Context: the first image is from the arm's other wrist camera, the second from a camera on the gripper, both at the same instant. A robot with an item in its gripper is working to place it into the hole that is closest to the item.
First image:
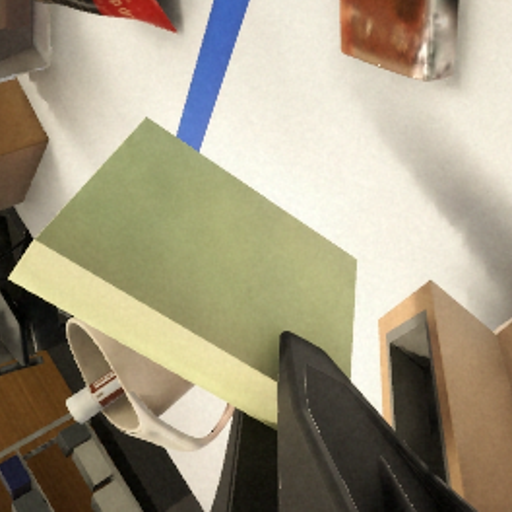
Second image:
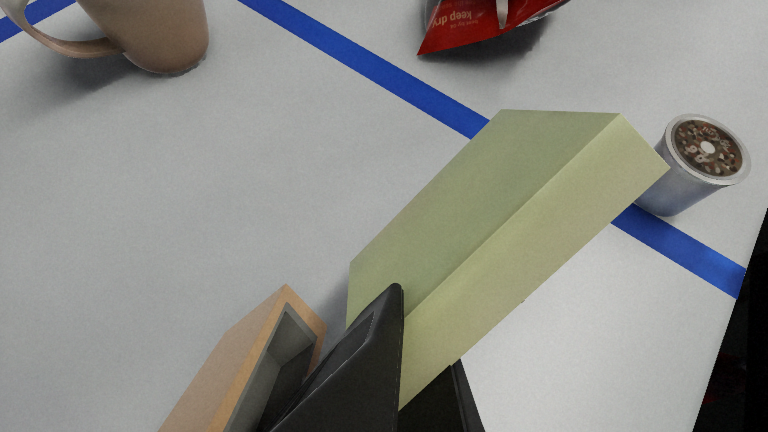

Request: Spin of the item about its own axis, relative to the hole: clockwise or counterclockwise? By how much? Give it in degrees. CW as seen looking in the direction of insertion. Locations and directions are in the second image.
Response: 1.3° counterclockwise
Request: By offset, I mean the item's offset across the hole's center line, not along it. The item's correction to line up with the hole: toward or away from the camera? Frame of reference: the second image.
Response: Toward
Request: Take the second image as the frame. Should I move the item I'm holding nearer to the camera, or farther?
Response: I should move it nearer.
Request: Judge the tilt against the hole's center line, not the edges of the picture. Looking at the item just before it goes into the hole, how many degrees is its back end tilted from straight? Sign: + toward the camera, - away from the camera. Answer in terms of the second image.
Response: -2.0°
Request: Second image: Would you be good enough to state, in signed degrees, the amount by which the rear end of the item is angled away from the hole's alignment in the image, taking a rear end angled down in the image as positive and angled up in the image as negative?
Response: -5.2°
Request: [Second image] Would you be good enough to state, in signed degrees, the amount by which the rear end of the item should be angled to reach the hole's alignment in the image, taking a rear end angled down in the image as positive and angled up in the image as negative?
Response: +5.2°
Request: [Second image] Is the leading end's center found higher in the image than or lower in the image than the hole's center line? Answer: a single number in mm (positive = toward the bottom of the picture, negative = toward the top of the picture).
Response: 0
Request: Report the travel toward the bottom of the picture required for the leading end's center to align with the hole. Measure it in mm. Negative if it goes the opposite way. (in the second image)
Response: 0
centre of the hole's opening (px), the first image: [415, 416]
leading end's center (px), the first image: [337, 340]
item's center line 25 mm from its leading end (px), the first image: [266, 290]
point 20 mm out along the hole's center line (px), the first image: [366, 381]
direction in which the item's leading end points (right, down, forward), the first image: [0.77, 0.58, 0.26]
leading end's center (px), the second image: [363, 321]
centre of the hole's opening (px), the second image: [275, 389]
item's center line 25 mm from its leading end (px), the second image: [424, 266]
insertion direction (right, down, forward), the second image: [-0.77, 0.62, 0.18]
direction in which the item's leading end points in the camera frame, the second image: [-0.72, 0.68, 0.13]
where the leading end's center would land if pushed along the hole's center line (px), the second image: [283, 382]
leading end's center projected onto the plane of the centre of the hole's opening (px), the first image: [418, 400]
